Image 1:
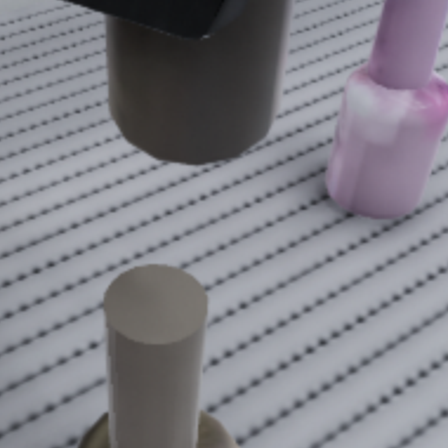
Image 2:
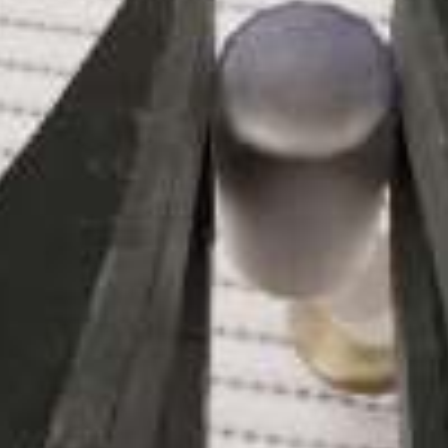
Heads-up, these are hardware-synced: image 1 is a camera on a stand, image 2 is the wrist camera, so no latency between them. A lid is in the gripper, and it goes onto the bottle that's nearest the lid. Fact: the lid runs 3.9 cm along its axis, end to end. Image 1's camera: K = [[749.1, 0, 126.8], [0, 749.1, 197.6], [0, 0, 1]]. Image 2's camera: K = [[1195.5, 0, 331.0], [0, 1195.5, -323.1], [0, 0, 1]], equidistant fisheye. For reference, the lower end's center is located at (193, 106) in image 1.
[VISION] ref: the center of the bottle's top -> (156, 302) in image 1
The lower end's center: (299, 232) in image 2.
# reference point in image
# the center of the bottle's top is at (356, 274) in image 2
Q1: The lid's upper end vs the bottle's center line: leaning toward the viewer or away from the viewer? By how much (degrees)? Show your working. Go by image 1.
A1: If it were straight, the lid would be seen about 56° from end-on
It's seen about 45° from end-on
Its upper end leans 56 - 45 = 11° toward the viewer, so its lower end points away from the viewer
So: Toward, 11°
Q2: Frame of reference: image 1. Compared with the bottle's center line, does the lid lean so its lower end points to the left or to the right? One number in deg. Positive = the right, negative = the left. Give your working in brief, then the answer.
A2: Lower end at (193, 106)
10 mm back along its center line: (197, 18)
If it were straight, that would be at (199, 5)
The difference has a component of 1.9 px to the left
At about 12.2 px/mm, that's 1.9 / 12.2 = 0.2 mm
Its upper end leans asin(0.2 / 10) = 1° that way, so its lower end points to the right
So: 1
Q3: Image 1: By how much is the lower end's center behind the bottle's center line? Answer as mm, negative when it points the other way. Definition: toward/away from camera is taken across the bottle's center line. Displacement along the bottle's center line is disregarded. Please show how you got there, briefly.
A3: Lower end at (193, 106), bottle at (156, 302)
Gap along the axis ≈ 25.1 mm
Pushed straight on, it lands at (182, 290)
Its miss has a component of 12.8 px away from the viewer
Scale that way ≈ 6.67 px/mm
Offset = 12.8 / 6.67 = 1.9 mm
So: 1.9
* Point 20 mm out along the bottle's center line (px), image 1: (159, 161)
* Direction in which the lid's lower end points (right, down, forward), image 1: [0.04, 0.62, 0.79]
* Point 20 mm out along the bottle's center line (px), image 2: (339, 246)
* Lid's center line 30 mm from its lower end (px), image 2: (304, 118)
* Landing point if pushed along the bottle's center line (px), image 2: (327, 269)
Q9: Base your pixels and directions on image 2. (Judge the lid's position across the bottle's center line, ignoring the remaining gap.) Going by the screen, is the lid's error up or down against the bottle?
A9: The error is up on the screen.
